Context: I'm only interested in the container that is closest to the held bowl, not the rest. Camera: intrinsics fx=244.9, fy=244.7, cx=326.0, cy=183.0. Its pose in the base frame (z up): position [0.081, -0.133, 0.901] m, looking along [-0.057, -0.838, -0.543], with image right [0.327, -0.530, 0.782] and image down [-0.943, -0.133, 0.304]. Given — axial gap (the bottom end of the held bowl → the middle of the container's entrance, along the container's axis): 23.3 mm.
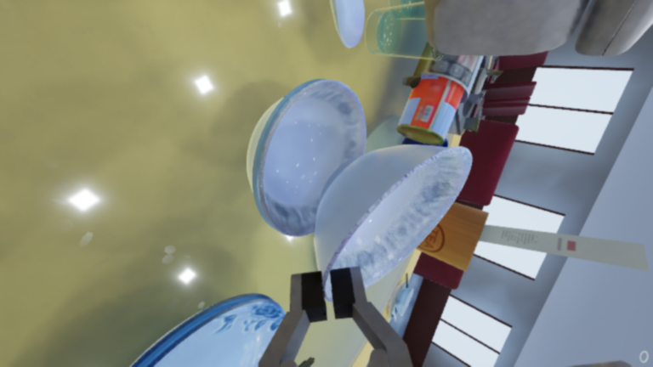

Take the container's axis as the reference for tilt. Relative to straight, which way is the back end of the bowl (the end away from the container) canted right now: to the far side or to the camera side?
Camera side
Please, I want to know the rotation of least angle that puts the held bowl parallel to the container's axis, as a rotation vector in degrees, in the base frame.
[5, 19, 0]
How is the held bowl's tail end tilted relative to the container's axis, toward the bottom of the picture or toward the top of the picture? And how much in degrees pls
down, 19 degrees
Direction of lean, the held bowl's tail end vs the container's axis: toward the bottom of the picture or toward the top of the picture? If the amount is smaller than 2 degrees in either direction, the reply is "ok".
down
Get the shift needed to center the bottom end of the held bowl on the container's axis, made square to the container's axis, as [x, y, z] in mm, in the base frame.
[8.4, 2.6, 0.0]
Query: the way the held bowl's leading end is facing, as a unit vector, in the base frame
[0.33, -0.08, -0.94]
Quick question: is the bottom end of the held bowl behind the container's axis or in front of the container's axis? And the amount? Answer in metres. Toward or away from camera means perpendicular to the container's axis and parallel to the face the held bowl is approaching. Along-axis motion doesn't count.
behind, 0.0027 m
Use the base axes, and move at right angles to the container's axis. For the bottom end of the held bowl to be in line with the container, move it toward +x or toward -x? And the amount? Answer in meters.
+x, 0.0084 m
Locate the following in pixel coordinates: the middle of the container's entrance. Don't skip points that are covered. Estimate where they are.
(325, 164)
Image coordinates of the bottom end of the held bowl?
(349, 185)
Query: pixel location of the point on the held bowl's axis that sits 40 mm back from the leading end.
(392, 225)
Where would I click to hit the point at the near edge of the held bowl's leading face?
(329, 177)
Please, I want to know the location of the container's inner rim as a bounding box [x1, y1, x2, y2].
[264, 84, 364, 233]
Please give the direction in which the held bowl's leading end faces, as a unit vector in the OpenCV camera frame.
[-0.58, -0.59, 0.56]
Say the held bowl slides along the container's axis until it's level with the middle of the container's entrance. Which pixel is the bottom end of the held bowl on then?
(323, 175)
